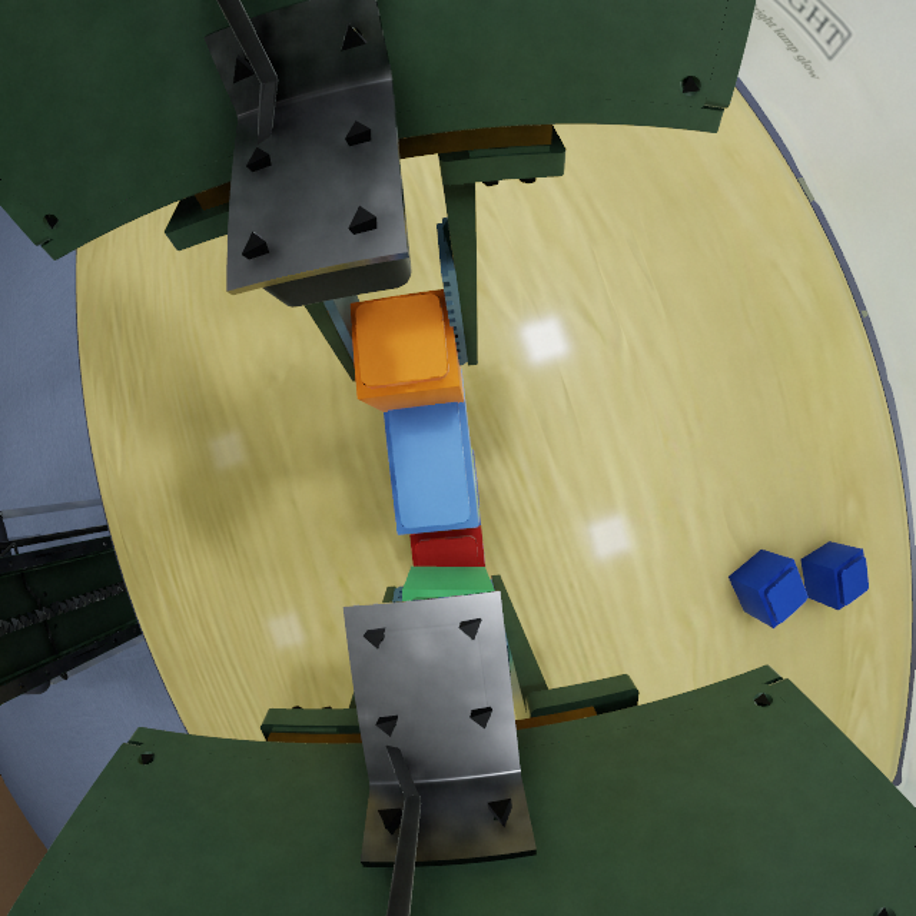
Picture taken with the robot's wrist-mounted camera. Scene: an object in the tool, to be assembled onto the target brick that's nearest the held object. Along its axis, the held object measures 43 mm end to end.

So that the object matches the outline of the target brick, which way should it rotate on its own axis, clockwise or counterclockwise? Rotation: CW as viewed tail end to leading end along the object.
Counterclockwise
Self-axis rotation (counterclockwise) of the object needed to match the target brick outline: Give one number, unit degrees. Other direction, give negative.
6.4
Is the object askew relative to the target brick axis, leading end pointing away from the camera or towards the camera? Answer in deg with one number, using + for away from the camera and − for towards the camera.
2.0
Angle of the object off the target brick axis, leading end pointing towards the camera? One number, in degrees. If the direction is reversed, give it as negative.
-2.0
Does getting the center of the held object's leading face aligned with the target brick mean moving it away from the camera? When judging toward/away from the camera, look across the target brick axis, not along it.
No
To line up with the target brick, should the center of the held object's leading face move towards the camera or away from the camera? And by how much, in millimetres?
Towards, 14 mm
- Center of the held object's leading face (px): (447, 602)
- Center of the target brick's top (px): (448, 569)
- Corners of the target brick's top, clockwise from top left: (413, 541), (476, 535), (482, 596), (421, 600)
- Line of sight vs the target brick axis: 14.0°
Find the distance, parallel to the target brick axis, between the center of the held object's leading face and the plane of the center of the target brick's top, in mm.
Unclear from nearly end-on: probably 0 to 19 mm. A side view would settle it.
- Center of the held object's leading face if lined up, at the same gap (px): (447, 571)
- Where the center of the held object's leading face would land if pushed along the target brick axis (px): (448, 599)
